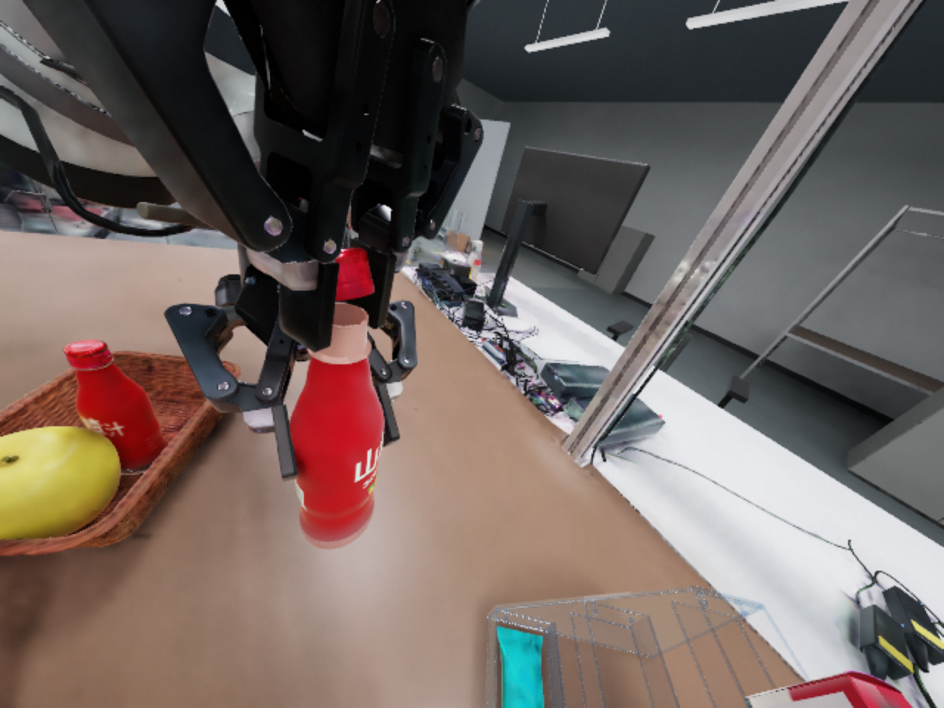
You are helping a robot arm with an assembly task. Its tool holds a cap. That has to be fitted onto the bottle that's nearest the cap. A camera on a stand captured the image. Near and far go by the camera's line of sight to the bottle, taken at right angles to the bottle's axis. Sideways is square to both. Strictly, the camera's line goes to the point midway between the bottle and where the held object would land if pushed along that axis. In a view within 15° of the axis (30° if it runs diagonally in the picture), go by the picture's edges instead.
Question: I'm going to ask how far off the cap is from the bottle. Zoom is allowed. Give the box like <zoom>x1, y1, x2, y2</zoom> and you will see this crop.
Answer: <zoom>260, 210, 410, 360</zoom>
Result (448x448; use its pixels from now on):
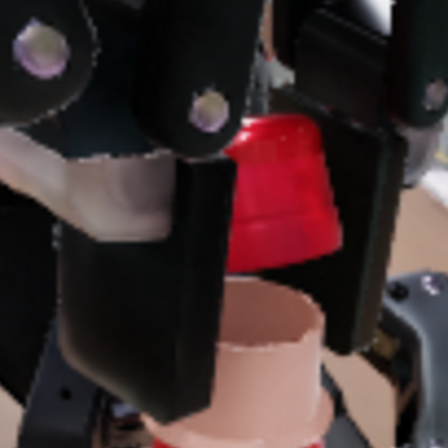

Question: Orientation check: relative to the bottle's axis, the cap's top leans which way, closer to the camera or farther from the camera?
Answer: farther

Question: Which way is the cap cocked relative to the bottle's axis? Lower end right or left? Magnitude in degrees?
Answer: right, 14 degrees

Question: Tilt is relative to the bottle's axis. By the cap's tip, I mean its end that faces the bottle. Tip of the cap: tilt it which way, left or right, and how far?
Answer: 14° to the left

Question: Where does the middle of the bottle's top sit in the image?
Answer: (242, 309)

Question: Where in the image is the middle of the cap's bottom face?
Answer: (245, 255)

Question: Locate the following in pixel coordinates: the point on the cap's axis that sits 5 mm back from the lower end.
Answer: (237, 221)

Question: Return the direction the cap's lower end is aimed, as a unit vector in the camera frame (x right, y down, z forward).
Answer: [0.07, 0.92, 0.39]

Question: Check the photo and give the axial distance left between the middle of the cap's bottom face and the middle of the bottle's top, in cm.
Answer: 0.9 cm

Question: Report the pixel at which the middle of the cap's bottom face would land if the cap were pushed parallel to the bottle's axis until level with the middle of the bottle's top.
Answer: (244, 309)

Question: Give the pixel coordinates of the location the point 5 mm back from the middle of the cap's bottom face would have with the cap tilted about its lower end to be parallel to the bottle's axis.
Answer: (246, 224)
